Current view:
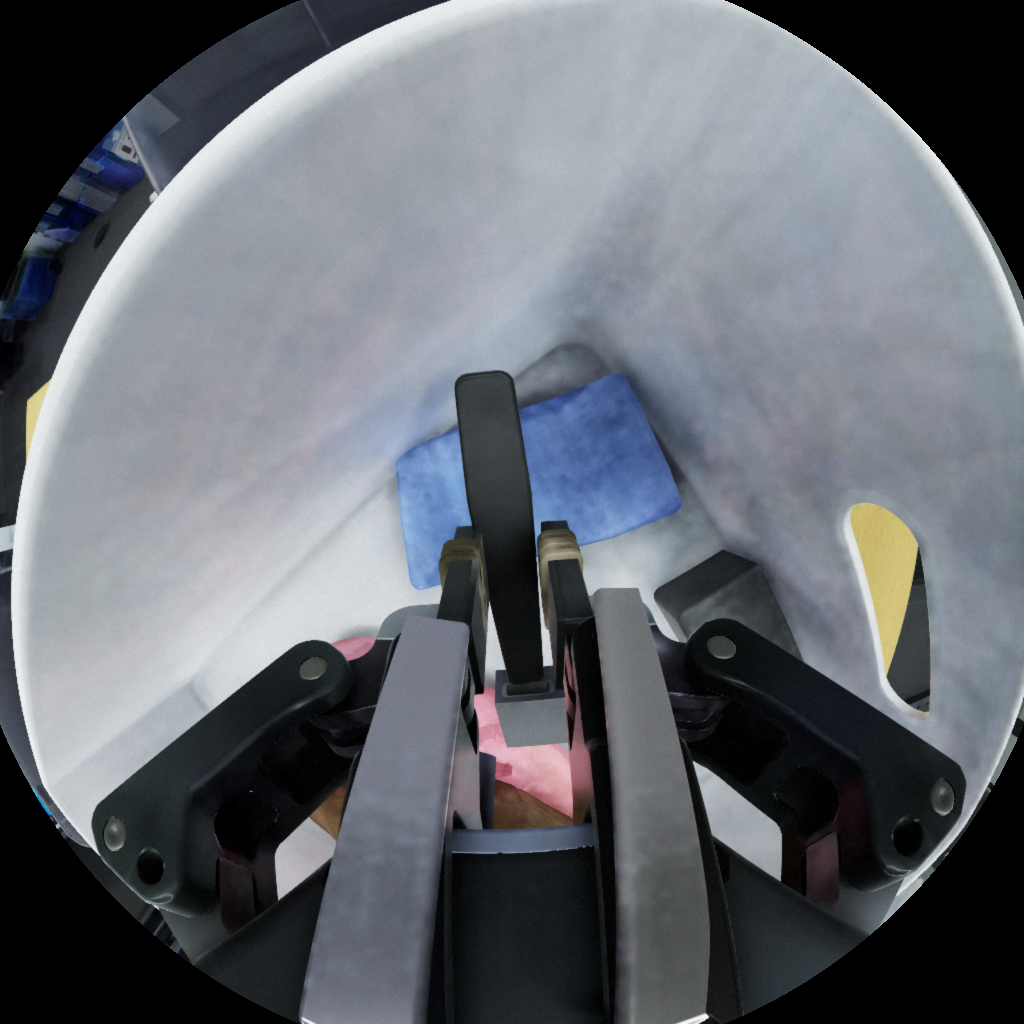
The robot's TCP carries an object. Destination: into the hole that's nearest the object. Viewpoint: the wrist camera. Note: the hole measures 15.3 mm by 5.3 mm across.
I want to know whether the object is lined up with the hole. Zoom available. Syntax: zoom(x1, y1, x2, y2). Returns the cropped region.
zoom(420, 600, 580, 760)
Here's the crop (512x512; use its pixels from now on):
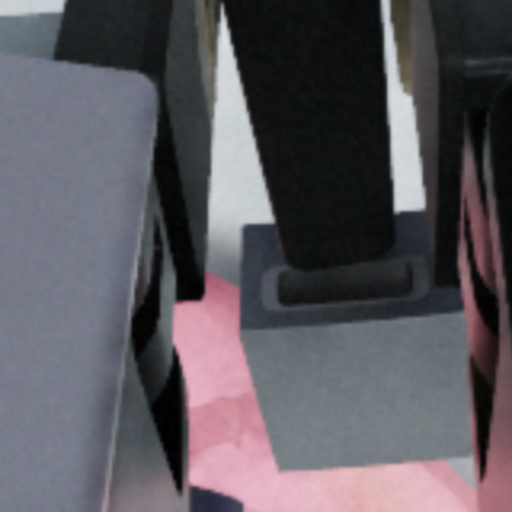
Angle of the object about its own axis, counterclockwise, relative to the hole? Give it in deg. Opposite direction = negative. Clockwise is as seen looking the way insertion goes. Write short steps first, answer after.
Across its leading end, its midline runs from [291, 266] to [392, 247]
Matched to the hole, that would run from [291, 260] to [393, 252]
So it's rolled about 7° counterclockwise
Answer: 7
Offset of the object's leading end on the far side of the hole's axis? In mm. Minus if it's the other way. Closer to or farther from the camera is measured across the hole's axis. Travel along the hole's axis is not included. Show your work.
Leading end at [342, 256], hole at [344, 283]
Gap along the axis ≈ 1.7 mm
Pushed straight in, it lands at [343, 265]
Its miss has a component of 17.6 px farther from the camera
Scale that way ≈ 6.95 px/mm
Offset = 17.6 / 6.95 = 2.5 mm
Answer: 2.5
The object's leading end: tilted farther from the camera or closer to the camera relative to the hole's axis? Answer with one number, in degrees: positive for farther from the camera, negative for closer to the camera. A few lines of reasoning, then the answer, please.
Leading end at [342, 256]
30 mm back along its center line: [316, 78]
If it were straight, that would be at [315, 74]
The difference has a component of 3.8 px closer to the camera
At about 7.23 px/mm, that's 3.8 / 7.23 = 0.5 mm
Its rear end leans asin(0.5 / 30) = 1° that way, so its leading end points farther from the camera
Answer: 1
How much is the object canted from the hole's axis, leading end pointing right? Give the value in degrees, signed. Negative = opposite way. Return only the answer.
0
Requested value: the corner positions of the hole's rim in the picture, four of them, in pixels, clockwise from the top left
[276, 270], [411, 258], [414, 295], [277, 307]
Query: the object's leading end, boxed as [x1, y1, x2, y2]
[291, 236, 393, 277]
